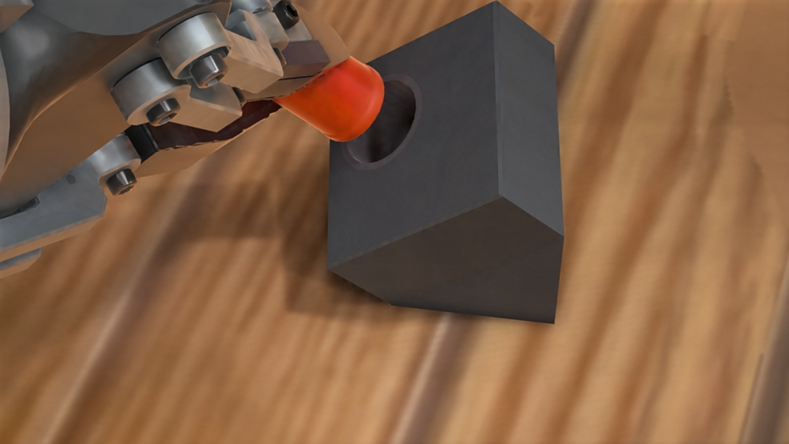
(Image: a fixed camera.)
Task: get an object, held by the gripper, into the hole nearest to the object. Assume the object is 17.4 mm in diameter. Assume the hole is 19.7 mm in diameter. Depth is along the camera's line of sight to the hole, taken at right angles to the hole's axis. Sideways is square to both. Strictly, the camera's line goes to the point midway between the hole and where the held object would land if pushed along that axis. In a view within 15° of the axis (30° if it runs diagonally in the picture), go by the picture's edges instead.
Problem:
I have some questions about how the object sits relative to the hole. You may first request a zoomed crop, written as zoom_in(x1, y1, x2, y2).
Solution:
zoom_in(300, 20, 490, 210)
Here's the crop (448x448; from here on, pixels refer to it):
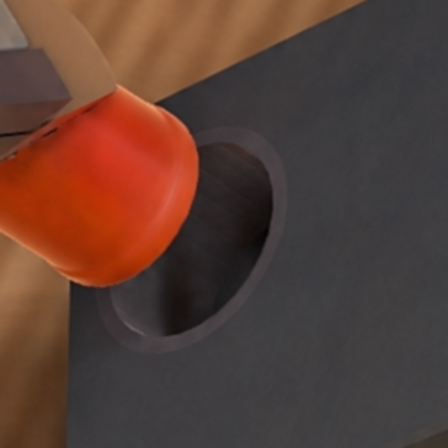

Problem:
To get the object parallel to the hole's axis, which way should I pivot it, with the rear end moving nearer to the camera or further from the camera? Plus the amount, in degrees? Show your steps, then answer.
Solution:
If it were straight, the object would be seen about 52° from end-on
It's seen about 50° from end-on
Its rear end leans 52 - 50 = 2° nearer to the camera, so its leading end points further from the camera
=> 2° further

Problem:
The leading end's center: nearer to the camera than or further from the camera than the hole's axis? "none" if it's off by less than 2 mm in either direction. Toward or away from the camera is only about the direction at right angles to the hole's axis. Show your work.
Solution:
Leading end at (126, 200), hole at (189, 239)
Gap along the axis ≈ 8.6 mm
Pushed straight in, it lands at (187, 240)
Its miss has a component of 1.4 px further from the camera
Scale that way ≈ 6.93 px/mm
Offset = 1.4 / 6.93 = 0.2 mm
=> none

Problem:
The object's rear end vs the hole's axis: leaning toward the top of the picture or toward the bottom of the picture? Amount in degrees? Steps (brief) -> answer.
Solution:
Leading end at (126, 200)
10 mm back along its center line: (52, 154)
If it were straight, that would be at (52, 152)
The difference has a component of 1.3 px toward the bottom of the picture
At about 11.25 px/mm, that's 1.3 / 11.25 = 0.1 mm
Its rear end leans asin(0.1 / 10) = 1° that way, so its leading end points toward the top of the picture
=> 1° down

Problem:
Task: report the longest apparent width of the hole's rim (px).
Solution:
214

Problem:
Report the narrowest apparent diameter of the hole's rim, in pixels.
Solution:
136

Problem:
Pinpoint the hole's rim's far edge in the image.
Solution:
(133, 202)

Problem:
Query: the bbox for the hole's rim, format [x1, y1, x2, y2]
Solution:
[108, 142, 272, 336]

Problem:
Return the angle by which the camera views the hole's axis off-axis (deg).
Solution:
51

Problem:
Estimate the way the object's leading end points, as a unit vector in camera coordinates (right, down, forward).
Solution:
[0.63, 0.37, 0.68]

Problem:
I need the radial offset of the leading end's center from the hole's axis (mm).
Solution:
0.3
